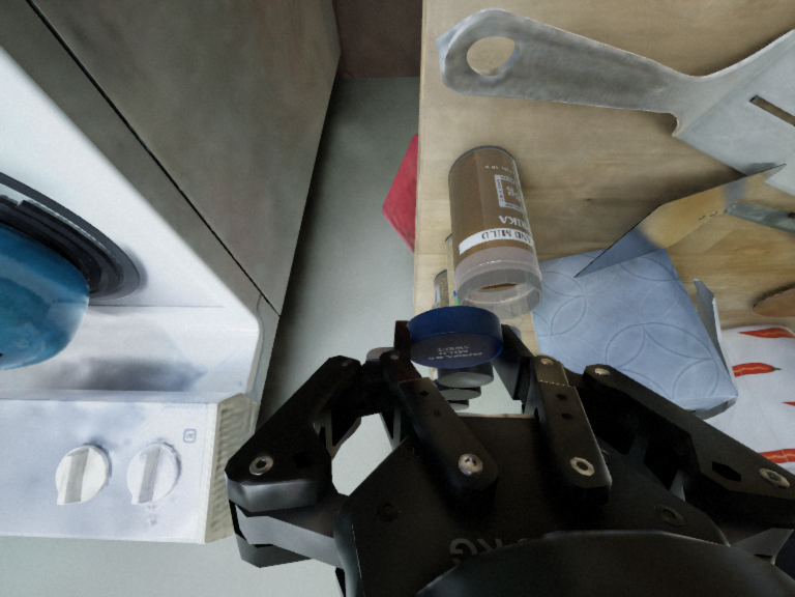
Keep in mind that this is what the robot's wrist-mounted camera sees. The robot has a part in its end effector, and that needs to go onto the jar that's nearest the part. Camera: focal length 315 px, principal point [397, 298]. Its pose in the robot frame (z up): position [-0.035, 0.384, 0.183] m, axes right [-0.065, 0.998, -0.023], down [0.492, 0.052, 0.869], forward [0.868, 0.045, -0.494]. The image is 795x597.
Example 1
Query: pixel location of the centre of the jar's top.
[499, 303]
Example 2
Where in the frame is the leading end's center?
[451, 328]
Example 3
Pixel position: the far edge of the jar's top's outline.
[499, 320]
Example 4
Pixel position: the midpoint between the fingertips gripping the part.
[448, 337]
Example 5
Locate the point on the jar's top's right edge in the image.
[543, 299]
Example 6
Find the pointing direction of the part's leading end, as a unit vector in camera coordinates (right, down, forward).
[0.00, -0.85, 0.52]
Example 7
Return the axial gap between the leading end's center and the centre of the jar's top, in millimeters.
12.6 mm
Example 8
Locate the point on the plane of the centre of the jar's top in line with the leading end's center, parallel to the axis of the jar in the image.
[450, 307]
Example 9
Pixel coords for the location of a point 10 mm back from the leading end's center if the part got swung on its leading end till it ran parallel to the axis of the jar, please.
[452, 347]
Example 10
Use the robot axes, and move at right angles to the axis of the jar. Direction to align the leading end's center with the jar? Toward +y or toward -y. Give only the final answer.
+y
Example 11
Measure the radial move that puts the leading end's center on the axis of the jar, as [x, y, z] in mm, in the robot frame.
[-6.9, 24.7, 0.0]
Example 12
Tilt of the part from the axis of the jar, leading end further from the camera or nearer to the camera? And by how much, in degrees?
Further, 1 degree
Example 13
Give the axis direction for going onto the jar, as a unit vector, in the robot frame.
[0.00, 0.00, -1.00]
